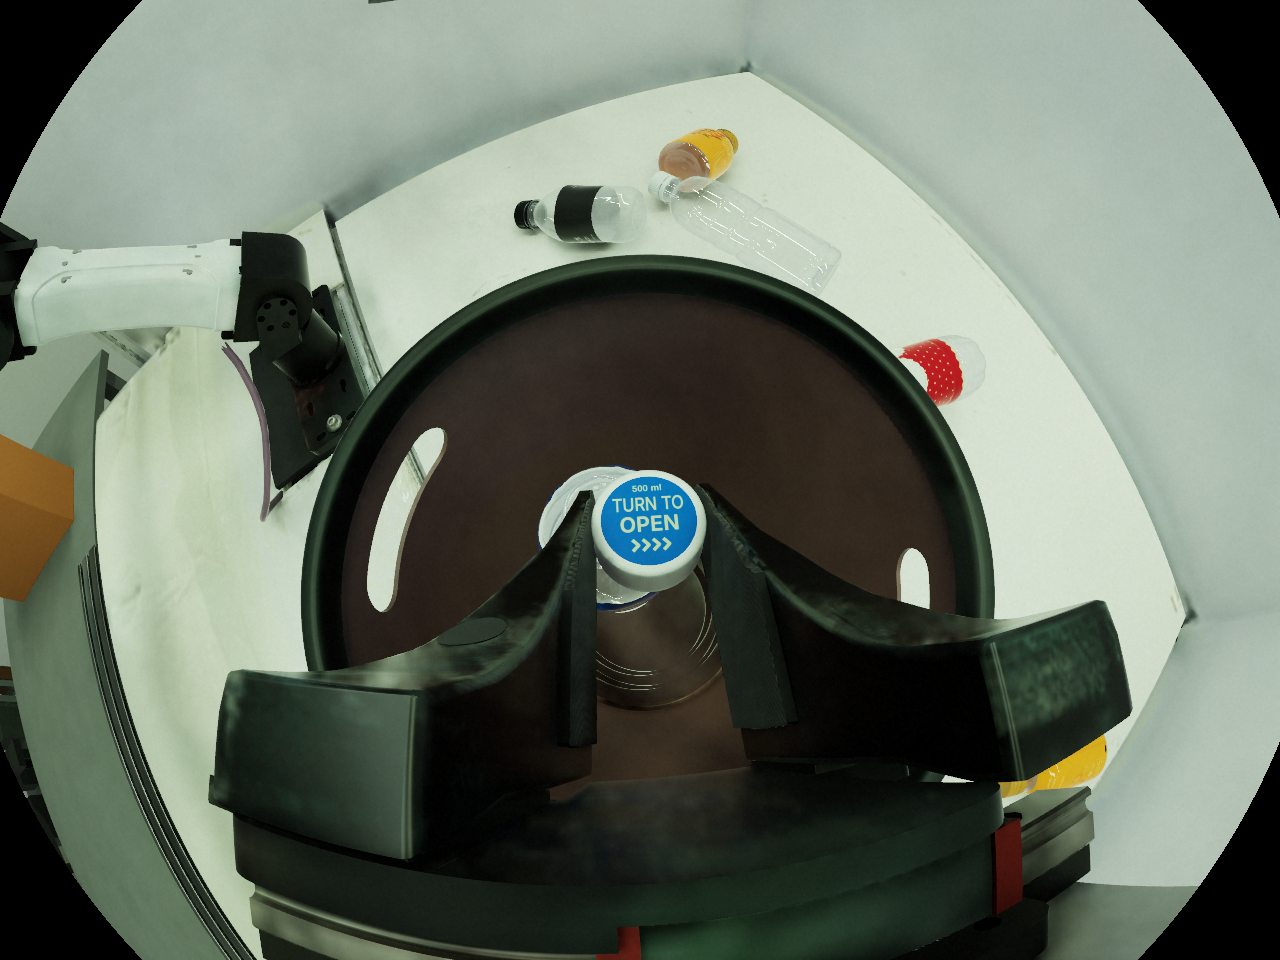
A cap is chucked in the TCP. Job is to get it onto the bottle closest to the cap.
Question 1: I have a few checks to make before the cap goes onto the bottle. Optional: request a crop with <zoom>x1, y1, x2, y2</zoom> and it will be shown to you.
<zoom>520, 420, 770, 670</zoom>
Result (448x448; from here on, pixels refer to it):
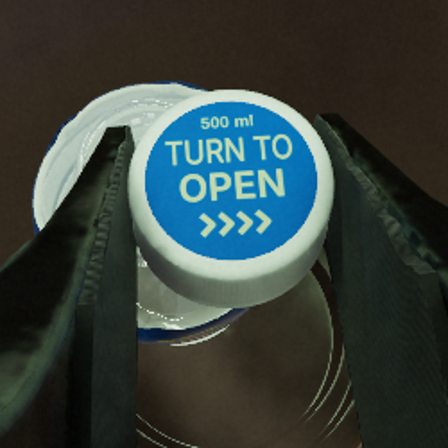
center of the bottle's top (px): (146, 163)
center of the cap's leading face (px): (230, 214)
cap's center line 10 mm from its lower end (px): (230, 190)
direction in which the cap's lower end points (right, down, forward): [0.01, 0.46, 0.89]
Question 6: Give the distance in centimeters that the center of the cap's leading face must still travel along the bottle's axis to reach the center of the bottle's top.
Unclear when looking along the axis: probably 0.6 to 2.3 cm. A side view would help.
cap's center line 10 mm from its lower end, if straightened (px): (232, 202)
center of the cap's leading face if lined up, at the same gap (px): (140, 143)
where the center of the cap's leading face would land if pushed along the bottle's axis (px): (227, 227)
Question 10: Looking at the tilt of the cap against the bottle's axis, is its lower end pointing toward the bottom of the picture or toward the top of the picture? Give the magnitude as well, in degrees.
down, 11°
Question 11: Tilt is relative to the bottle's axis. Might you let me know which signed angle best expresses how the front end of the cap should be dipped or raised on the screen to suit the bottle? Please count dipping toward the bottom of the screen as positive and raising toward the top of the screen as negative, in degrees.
-11°
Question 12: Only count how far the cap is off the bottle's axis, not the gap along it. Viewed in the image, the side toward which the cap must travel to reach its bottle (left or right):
Left
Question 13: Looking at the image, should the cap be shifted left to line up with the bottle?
Yes
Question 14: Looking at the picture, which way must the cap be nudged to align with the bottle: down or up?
Up
